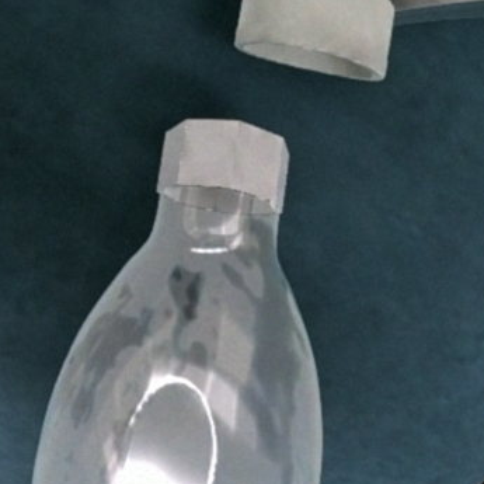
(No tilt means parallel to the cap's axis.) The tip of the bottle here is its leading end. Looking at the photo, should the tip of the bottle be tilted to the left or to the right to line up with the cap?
To the right.

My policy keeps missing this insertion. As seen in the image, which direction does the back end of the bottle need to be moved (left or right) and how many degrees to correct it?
Left, 2 degrees

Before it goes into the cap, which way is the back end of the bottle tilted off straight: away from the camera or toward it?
The back end is tilted 23° toward the camera.

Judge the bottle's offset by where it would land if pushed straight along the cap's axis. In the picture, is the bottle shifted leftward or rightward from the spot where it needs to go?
It's shifted leftward.

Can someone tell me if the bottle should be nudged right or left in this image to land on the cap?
It should be nudged right.

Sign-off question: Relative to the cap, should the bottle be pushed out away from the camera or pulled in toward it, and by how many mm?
Out away from the camera, 3 mm

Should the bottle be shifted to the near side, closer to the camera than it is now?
No

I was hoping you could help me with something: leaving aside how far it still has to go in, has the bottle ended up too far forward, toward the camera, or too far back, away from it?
forward
